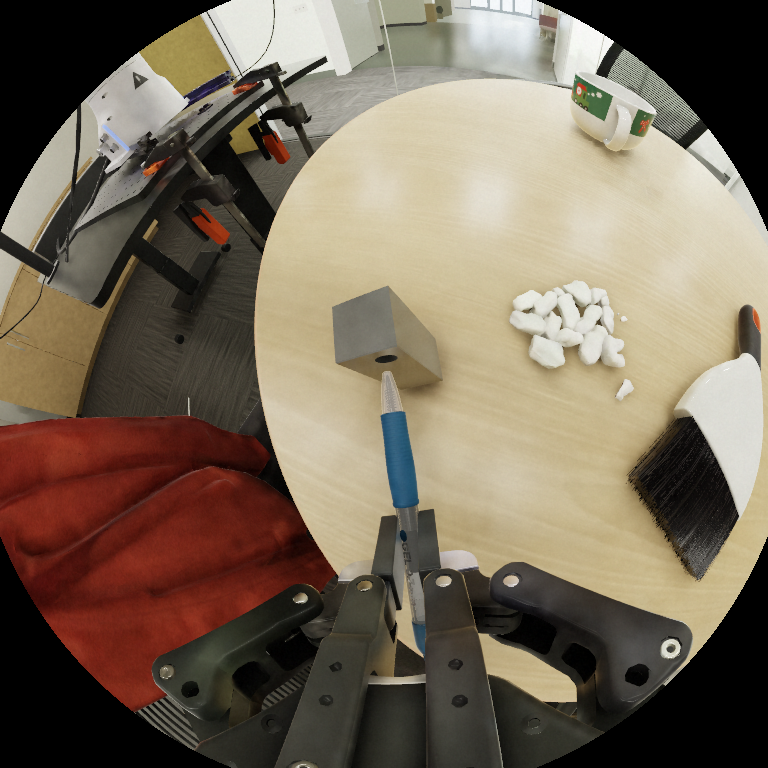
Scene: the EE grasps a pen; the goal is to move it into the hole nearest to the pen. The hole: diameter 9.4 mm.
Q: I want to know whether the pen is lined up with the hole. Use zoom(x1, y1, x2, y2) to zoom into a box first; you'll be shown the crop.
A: zoom(330, 320, 460, 450)
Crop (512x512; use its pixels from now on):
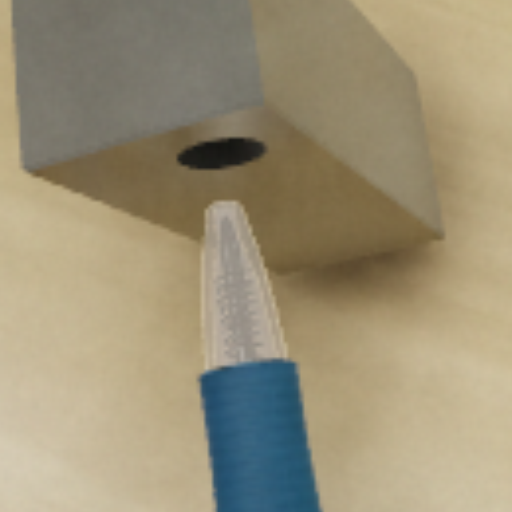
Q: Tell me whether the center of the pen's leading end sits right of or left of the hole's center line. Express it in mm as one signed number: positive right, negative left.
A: -0.6
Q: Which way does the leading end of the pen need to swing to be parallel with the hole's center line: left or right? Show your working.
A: Leading end at (223, 204)
30 mm back along its center line: (265, 475)
If it were straight, that would be at (257, 476)
The difference has a component of 8.4 px right
At about 9.48 px/mm, that's 8.4 / 9.48 = 0.9 mm
Its tail end leans asin(0.9 / 30) = 2° that way, so its leading end points left
So: right
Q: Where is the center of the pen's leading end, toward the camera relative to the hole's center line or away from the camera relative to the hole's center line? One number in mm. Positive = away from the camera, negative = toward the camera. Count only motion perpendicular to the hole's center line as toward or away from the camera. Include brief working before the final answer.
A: Leading end at (223, 204), hole at (221, 154)
Gap along the axis ≈ 3.0 mm
Pushed straight in, it lands at (219, 179)
Its miss has a component of 24.2 px away from the camera
Scale that way ≈ 2.91 px/mm
Offset = 24.2 / 2.91 = 8.3 mm
So: +8.3
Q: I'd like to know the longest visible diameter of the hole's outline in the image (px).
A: 90
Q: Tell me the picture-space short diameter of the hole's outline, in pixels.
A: 29
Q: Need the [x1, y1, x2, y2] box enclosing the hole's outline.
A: [177, 138, 266, 169]
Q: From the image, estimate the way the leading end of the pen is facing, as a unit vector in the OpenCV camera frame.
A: [-0.15, -0.96, 0.23]
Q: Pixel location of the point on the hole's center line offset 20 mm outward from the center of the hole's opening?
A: (246, 343)
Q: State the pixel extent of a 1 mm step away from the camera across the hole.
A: 3.1
